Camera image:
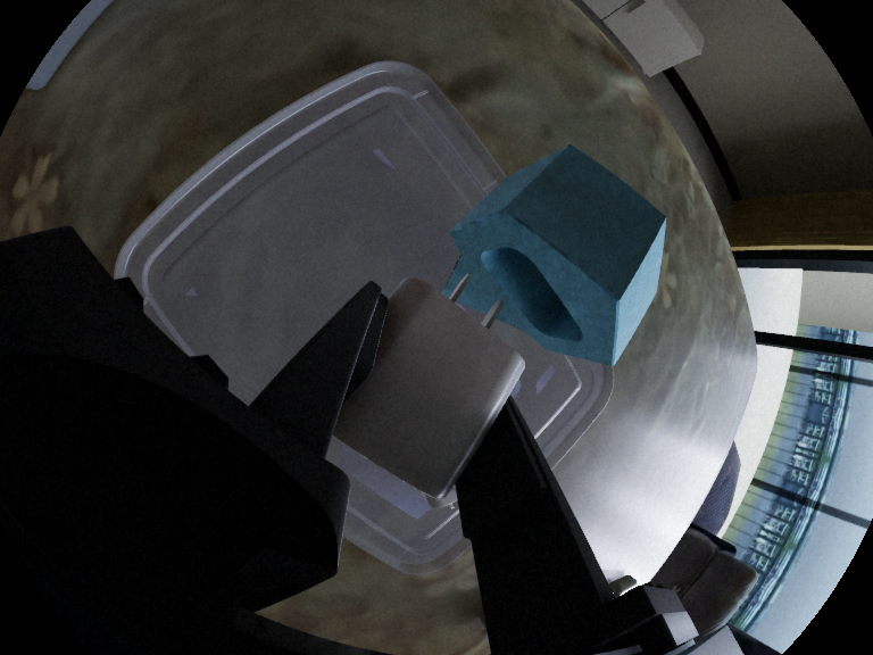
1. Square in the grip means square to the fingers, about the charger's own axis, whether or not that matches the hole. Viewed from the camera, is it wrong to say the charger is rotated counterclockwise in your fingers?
No
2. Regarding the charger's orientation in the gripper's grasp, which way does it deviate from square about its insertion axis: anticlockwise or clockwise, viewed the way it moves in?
Anticlockwise
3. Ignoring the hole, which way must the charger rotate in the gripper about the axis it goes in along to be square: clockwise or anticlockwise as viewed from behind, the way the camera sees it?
clockwise
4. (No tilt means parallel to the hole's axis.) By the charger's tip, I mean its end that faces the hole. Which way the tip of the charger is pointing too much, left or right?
It points too much to the left.
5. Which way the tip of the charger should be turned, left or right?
It should be turned to the right.
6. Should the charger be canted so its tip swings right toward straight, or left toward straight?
Right
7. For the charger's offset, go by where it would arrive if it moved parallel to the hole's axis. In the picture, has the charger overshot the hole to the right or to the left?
It has overshot to the left.
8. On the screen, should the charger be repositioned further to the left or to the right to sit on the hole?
It should be repositioned further to the right.
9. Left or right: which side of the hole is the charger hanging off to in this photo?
left
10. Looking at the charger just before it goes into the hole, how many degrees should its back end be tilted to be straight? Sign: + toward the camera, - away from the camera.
-7°
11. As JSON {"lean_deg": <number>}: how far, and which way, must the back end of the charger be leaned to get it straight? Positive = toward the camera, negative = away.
{"lean_deg": -7}
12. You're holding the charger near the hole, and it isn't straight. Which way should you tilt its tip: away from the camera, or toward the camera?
toward
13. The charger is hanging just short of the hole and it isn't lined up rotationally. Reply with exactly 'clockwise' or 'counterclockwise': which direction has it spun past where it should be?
counterclockwise
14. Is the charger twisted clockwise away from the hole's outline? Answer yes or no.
No
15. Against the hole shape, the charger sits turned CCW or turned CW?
CCW
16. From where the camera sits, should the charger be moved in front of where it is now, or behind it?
behind
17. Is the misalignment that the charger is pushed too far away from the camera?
No
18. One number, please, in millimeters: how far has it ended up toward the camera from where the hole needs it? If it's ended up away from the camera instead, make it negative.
+10.5 mm
